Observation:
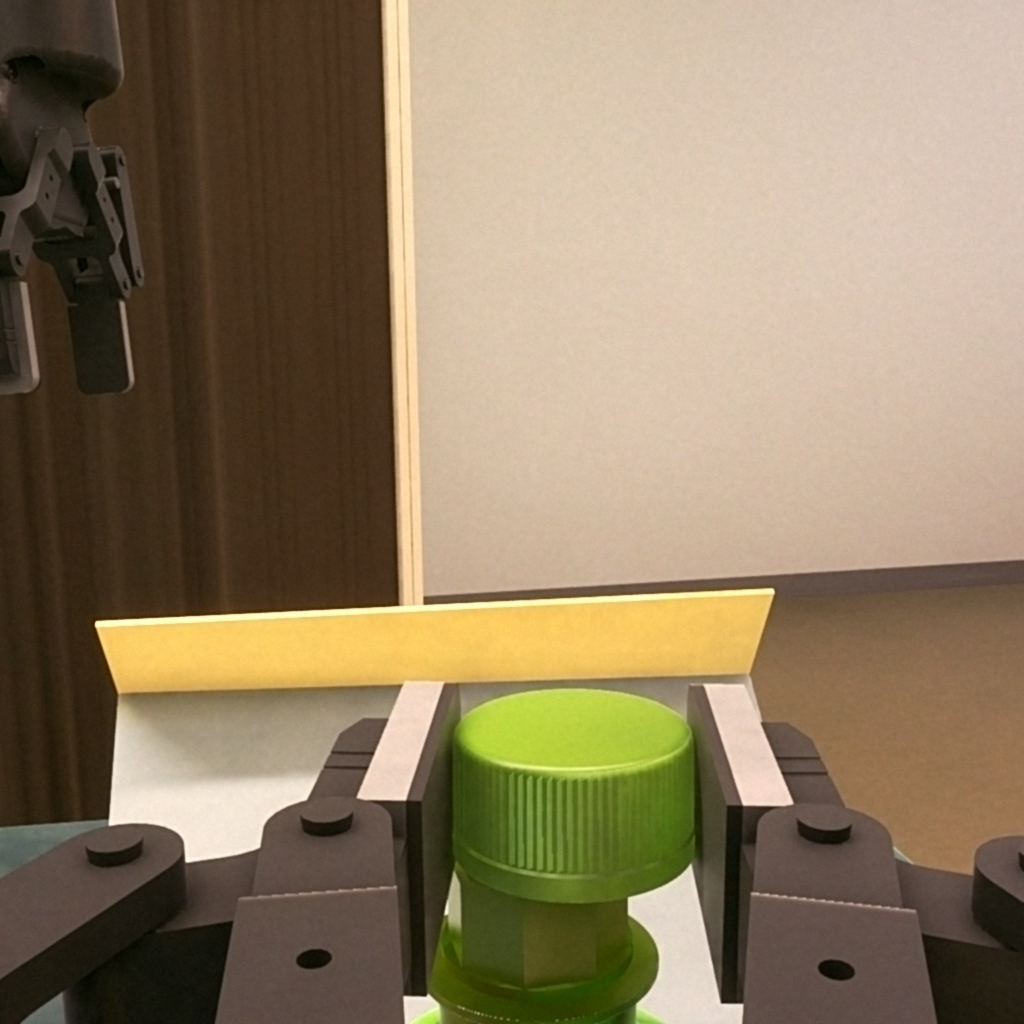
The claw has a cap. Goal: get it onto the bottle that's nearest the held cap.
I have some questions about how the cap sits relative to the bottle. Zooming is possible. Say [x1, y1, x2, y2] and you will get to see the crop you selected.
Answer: [330, 590, 760, 1020]
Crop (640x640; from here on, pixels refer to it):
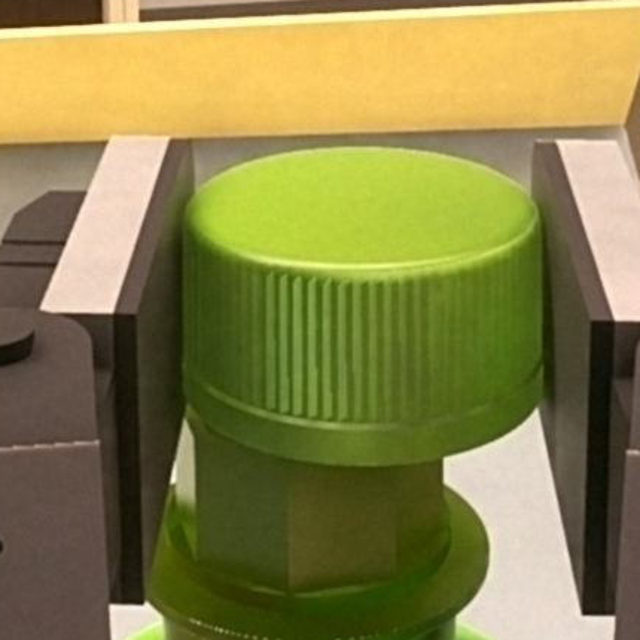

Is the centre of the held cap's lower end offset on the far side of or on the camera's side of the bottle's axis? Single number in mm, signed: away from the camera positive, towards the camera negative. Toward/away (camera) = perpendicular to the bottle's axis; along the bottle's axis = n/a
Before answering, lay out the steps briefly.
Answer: Leading end at x=362, y=379, bottle at x=307, y=398
Gap along the axis ≈ 7.9 mm
Pushed straight on, it lands at x=362, y=465
Its miss has a component of 66.7 px towards the camera
Scale that way ≈ 5.42 px/mm
Offset = 66.7 / 5.42 = 12.3 mm
Answer: -12.3

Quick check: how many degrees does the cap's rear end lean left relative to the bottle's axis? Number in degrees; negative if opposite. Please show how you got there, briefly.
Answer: Leading end at x=362, y=379
10 mm back along its center line: x=361, y=266
If it were straight, that would be at x=361, y=266
The difference has a component of 0.4 px left
At about 12.03 px/mm, that's 0.4 / 12.03 = 0.0 mm
Its rear end leans asin(0.0 / 10) = 0° that way
Answer: 0

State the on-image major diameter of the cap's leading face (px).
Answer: 361

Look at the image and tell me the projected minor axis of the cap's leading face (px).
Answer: 160

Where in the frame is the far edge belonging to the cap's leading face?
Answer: x=359, y=306

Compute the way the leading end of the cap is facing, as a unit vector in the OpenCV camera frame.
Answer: [0.01, 0.98, 0.18]
